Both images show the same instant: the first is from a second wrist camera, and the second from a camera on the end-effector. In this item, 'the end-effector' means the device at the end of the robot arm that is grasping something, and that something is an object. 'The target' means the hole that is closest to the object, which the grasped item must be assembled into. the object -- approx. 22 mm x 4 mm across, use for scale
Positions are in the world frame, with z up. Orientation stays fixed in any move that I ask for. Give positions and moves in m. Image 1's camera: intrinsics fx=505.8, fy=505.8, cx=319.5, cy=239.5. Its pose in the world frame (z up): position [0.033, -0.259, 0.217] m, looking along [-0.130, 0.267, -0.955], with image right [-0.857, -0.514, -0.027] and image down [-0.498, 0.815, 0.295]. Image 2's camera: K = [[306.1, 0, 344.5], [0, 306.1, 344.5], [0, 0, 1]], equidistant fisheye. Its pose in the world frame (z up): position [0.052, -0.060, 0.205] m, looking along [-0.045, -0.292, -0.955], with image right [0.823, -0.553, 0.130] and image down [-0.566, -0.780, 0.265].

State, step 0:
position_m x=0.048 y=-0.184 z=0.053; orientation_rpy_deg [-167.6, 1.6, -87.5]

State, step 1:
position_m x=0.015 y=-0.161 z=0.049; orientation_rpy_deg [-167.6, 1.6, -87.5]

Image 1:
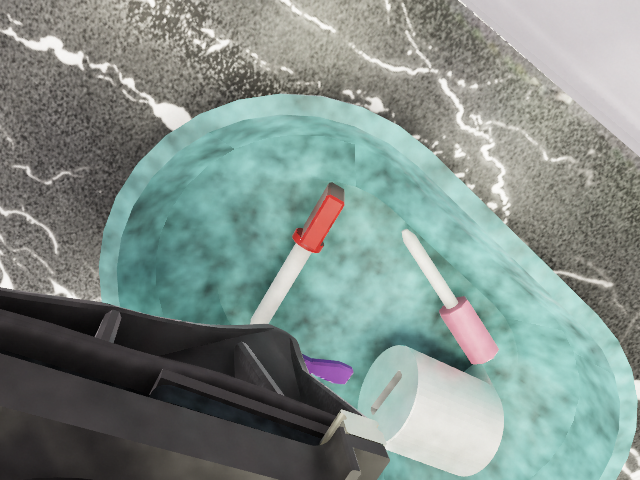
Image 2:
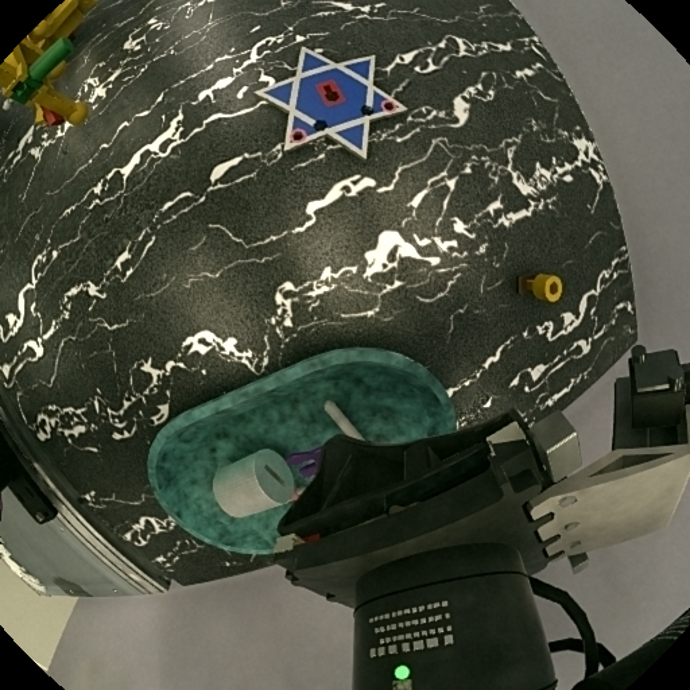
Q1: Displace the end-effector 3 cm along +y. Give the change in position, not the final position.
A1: x=0.000 y=0.030 z=0.000

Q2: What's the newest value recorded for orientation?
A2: [-167.6, 1.6, -87.5]

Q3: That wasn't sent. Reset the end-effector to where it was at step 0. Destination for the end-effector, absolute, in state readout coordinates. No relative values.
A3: x=0.048 y=-0.184 z=0.053
